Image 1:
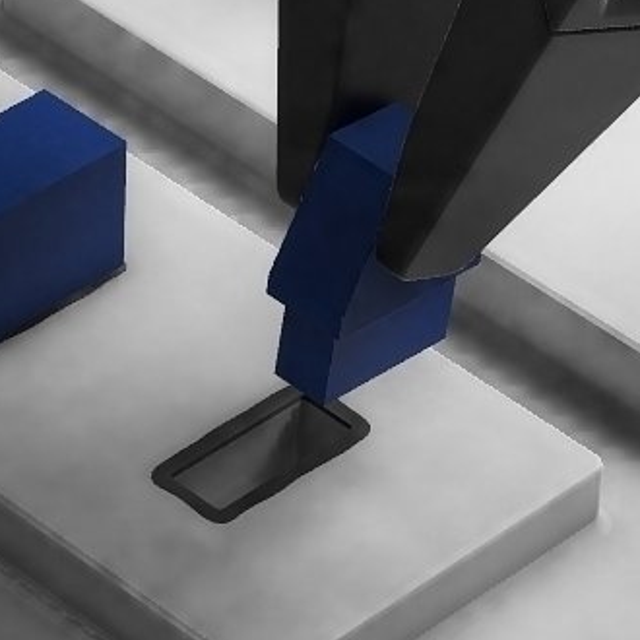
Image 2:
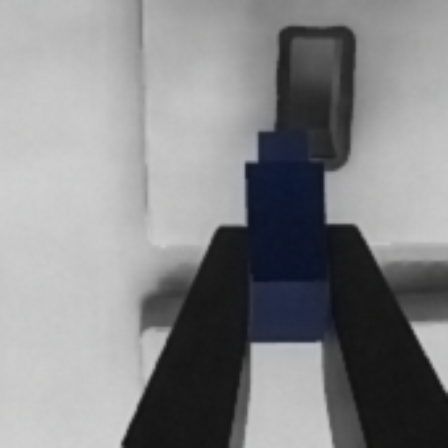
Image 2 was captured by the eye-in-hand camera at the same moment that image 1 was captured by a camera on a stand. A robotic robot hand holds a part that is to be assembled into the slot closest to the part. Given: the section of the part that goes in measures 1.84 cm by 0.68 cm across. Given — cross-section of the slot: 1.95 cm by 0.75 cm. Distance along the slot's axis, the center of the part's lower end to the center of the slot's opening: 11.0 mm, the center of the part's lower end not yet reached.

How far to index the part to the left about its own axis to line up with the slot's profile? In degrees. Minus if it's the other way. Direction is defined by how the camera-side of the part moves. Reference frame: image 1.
2
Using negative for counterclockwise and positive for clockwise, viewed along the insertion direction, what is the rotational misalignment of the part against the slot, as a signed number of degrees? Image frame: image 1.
-2°
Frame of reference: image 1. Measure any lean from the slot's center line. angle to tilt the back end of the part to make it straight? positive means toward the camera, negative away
+2°
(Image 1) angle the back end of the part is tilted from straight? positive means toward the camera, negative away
-2°
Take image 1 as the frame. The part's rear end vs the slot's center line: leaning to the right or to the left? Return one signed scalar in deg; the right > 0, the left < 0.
5
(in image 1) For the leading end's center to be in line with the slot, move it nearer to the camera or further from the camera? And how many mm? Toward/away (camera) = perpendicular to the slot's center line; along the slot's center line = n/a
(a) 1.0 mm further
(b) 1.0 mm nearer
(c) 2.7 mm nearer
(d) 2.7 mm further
c
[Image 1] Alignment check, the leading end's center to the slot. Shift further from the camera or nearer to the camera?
Nearer
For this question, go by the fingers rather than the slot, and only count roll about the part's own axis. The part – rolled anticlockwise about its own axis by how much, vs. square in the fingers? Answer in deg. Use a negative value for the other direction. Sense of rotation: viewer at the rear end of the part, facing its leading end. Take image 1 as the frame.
1
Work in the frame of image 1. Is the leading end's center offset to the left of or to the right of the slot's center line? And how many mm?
Right, 9.3 mm
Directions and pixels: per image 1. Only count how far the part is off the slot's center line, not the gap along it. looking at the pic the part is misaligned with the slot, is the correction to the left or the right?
to the left
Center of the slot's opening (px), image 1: [262, 451]
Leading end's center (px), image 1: [360, 355]
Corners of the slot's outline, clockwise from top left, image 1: [167, 475], [303, 392], [355, 427], [219, 511]
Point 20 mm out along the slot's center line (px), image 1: [269, 296]
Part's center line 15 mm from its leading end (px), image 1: [381, 235]
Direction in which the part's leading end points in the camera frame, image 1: [-0.15, 0.78, 0.60]
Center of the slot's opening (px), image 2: [314, 100]
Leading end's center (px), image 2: [282, 187]
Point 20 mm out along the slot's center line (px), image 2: [327, 165]
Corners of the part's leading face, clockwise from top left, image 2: [257, 130], [307, 130], [306, 240], [258, 240]
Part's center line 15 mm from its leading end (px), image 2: [285, 253]
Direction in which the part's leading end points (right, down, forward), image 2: [-0.10, -0.48, 0.87]
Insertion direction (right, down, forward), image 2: [-0.14, -0.41, 0.90]
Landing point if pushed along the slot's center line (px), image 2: [278, 150]
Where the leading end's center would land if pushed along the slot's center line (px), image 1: [355, 439]
